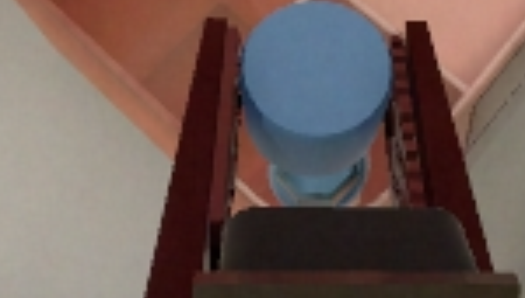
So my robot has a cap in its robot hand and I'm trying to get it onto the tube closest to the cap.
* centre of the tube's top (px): (316, 155)
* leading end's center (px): (312, 114)
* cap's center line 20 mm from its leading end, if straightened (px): (305, 83)
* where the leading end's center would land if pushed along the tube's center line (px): (322, 166)

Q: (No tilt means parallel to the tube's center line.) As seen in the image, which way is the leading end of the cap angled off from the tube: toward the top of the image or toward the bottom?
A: bottom

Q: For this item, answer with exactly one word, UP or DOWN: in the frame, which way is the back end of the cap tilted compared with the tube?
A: UP

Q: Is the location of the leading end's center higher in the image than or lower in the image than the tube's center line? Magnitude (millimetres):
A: lower, 2 mm

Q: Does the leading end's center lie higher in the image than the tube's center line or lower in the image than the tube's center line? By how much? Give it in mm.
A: lower, 2 mm

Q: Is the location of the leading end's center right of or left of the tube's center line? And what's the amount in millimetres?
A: right, 1 mm
